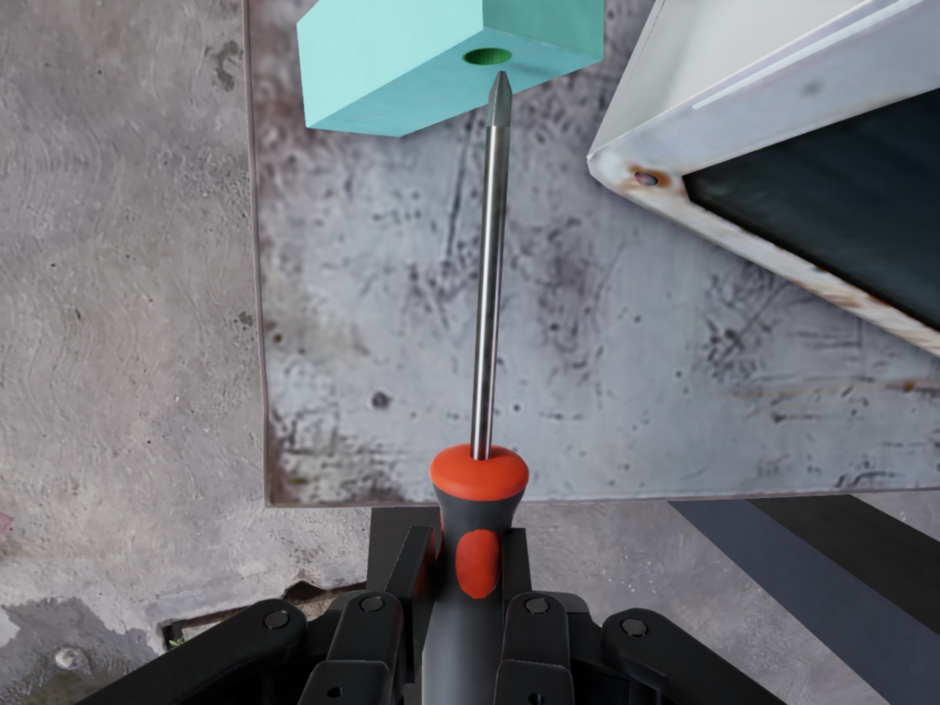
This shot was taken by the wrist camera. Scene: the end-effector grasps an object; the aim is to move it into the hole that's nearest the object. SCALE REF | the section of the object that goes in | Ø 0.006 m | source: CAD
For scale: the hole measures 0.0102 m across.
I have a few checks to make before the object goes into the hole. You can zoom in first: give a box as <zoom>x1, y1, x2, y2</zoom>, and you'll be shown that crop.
<zoom>430, 40, 570, 180</zoom>
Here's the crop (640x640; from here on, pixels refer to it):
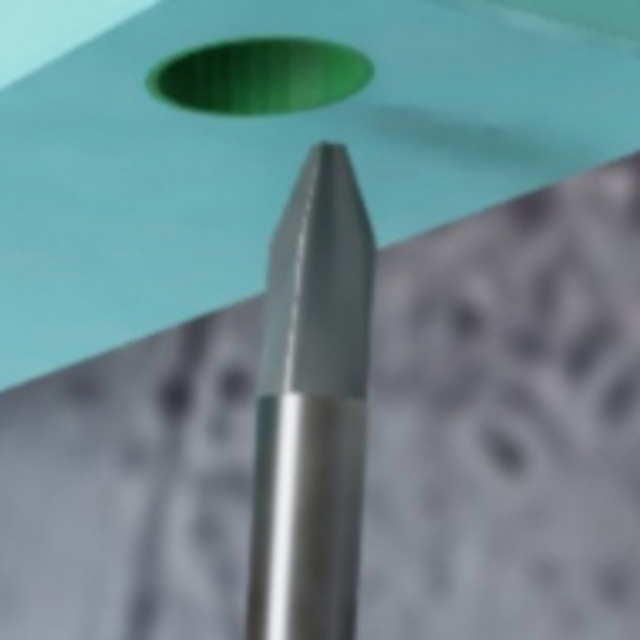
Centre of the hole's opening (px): (259, 78)
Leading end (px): (328, 145)
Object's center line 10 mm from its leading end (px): (315, 360)
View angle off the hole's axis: 72°
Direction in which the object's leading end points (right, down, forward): [0.05, -0.96, -0.27]
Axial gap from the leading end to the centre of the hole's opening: 2 mm
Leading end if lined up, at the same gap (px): (261, 128)
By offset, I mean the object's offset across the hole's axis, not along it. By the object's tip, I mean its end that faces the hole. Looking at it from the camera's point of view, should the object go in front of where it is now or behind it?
front
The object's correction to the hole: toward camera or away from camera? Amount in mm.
Toward camera, 3 mm.
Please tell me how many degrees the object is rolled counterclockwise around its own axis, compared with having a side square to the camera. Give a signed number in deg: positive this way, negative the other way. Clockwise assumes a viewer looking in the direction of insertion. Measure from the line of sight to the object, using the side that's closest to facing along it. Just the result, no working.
-24
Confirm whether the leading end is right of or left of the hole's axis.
Right
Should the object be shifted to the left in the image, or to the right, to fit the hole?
It should be shifted to the left.
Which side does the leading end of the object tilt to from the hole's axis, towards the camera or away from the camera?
Towards
